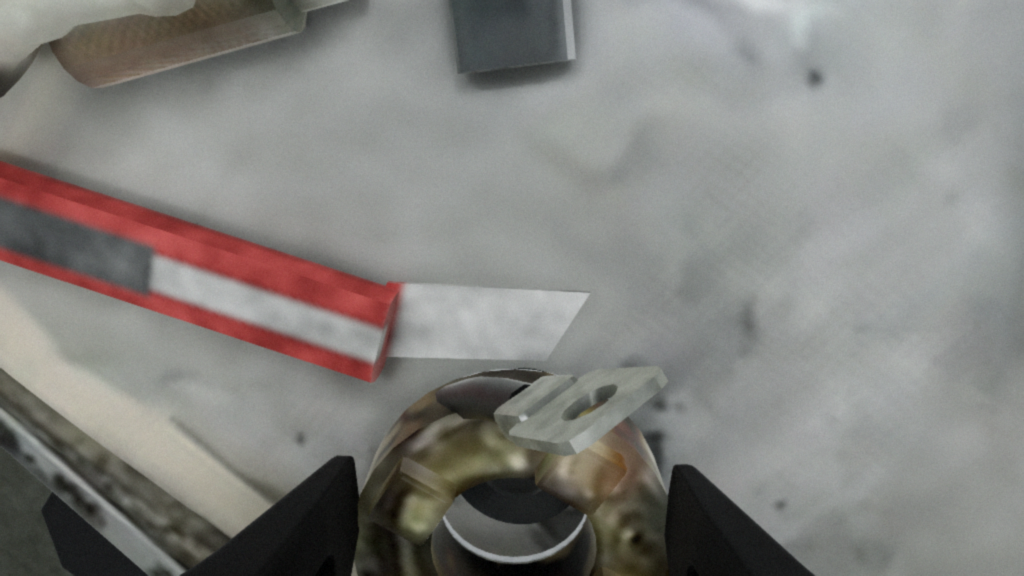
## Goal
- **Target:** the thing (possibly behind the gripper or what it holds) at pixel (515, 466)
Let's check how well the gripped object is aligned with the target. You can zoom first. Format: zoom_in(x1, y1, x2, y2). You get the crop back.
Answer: zoom_in(310, 96, 790, 576)
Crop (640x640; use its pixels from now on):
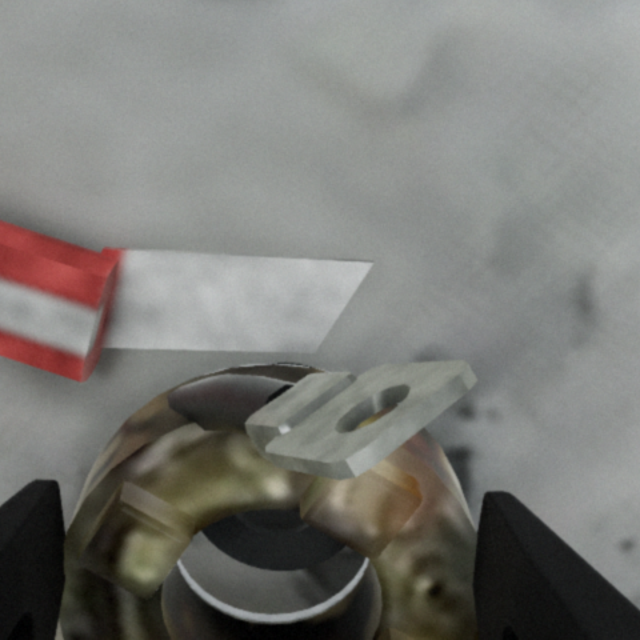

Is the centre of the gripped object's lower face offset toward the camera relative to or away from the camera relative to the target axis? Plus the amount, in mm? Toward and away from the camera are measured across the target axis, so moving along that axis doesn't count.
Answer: away, 4 mm

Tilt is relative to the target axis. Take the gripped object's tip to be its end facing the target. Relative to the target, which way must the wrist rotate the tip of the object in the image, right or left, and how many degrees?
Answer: Right, 7.2 degrees

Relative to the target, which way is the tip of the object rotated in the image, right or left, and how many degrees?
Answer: Left, 7.2 degrees

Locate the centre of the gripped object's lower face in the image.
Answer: (272, 532)

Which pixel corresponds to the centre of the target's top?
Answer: (274, 493)

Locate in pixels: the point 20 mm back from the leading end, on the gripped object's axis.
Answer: (271, 633)

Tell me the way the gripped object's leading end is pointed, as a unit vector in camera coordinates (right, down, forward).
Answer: [0.01, -0.31, 0.95]

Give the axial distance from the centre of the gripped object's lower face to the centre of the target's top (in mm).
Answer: 3 mm

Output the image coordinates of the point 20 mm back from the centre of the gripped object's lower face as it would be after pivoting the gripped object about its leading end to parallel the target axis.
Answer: (250, 630)

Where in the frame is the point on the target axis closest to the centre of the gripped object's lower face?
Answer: (271, 506)

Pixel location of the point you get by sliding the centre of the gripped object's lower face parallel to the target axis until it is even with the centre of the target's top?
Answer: (275, 518)

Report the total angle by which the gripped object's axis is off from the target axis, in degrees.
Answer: 7.2°
